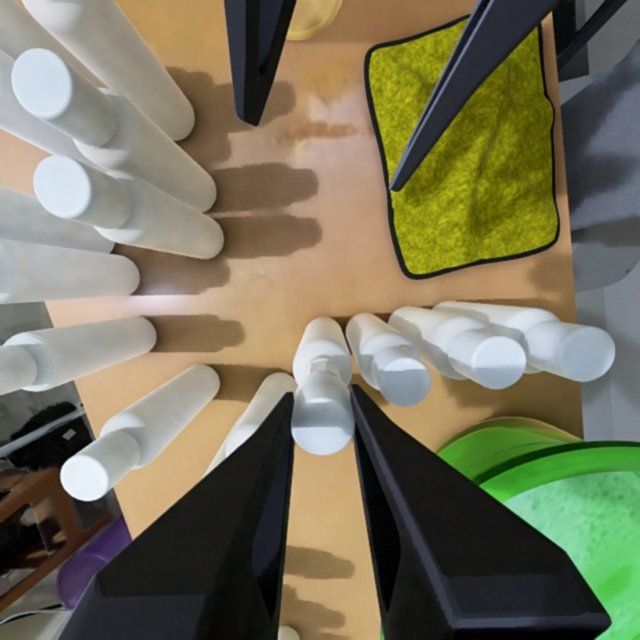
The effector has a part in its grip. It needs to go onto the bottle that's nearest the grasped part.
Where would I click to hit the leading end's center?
[322, 397]
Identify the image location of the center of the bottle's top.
[322, 388]
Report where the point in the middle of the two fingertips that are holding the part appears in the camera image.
[322, 398]
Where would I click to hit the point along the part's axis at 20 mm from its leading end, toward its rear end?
[322, 424]
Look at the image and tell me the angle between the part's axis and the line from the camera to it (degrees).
30°
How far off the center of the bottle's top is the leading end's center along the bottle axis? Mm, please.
7 mm
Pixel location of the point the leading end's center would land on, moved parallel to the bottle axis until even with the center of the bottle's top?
[322, 391]
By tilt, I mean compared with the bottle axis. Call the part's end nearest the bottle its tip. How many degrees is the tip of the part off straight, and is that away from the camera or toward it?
5°, toward the camera
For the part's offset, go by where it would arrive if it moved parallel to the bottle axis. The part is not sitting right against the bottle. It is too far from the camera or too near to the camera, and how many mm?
Too far from the camera, by 2 mm.
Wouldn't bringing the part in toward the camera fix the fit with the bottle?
Yes
